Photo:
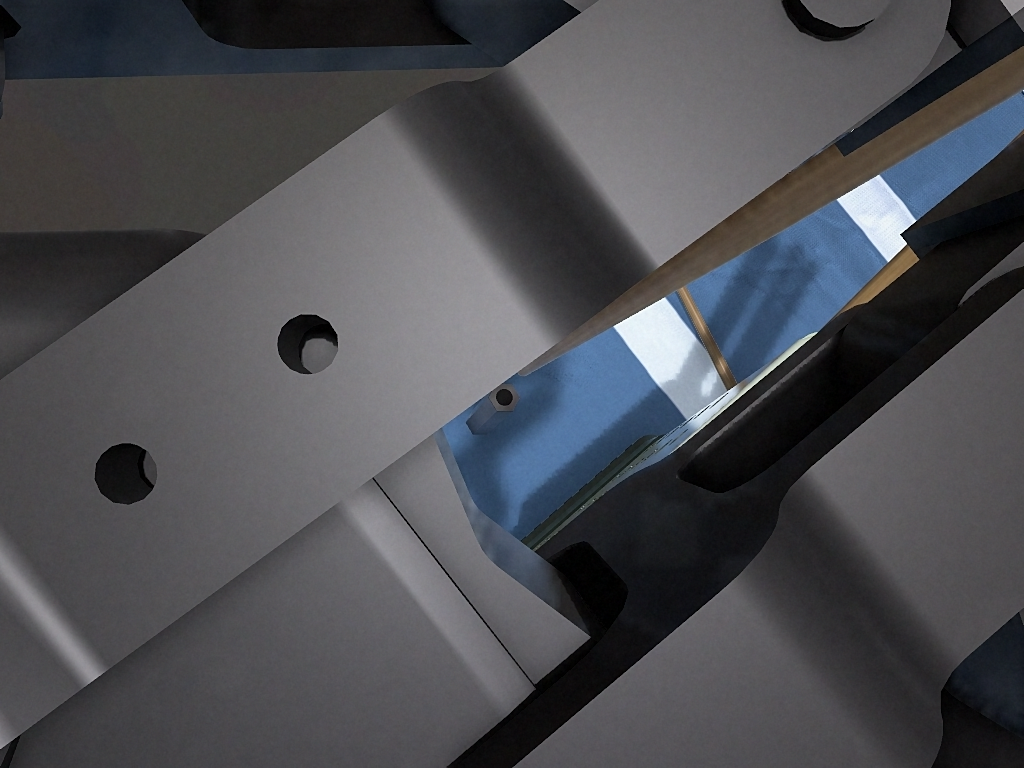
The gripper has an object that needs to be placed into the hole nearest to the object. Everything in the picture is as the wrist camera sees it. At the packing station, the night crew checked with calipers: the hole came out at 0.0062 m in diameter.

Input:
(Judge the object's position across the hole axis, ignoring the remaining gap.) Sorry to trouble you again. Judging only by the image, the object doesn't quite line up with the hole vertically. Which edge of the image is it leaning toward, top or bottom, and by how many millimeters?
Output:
Top, 2 mm
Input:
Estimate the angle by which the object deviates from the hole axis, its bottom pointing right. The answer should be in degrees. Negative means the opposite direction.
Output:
-1
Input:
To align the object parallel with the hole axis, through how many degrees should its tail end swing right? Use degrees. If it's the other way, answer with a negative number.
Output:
-1
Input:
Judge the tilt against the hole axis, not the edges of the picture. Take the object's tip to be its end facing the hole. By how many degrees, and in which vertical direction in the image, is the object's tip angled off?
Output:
4° up
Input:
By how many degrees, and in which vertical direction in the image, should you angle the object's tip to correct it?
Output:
4° down
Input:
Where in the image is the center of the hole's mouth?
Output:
(504, 397)
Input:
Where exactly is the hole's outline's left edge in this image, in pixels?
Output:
(495, 397)
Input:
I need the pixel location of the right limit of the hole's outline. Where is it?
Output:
(512, 397)
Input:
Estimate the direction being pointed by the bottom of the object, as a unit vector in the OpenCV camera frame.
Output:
[-0.22, 0.14, 0.97]
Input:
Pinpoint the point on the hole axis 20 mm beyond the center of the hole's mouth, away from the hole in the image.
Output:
(515, 385)
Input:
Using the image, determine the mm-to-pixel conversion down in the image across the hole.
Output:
2.7
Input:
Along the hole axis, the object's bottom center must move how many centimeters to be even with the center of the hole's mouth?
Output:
3.4 cm
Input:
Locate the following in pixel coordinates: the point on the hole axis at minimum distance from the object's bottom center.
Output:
(524, 376)
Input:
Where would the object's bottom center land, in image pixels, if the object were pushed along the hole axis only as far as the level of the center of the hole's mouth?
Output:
(501, 392)
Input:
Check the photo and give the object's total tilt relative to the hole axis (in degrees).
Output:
4°
